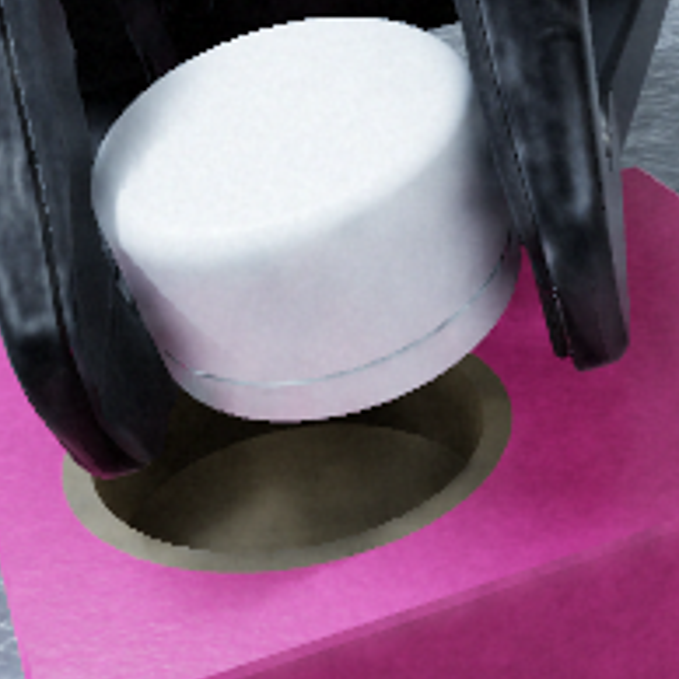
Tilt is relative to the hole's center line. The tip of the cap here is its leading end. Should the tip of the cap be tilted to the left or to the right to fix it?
The tip should be tilted to the left.
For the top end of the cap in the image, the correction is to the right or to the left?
right
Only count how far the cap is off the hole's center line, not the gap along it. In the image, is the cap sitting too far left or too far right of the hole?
Right
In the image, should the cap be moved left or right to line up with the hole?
Left
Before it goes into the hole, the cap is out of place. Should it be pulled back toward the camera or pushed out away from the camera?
Pulled back
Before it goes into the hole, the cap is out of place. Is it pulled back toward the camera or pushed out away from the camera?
Pushed out
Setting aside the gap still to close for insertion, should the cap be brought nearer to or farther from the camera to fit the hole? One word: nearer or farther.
nearer
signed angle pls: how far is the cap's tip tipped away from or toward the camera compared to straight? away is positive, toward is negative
+11°
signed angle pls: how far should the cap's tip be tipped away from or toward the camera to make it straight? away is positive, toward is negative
-11°
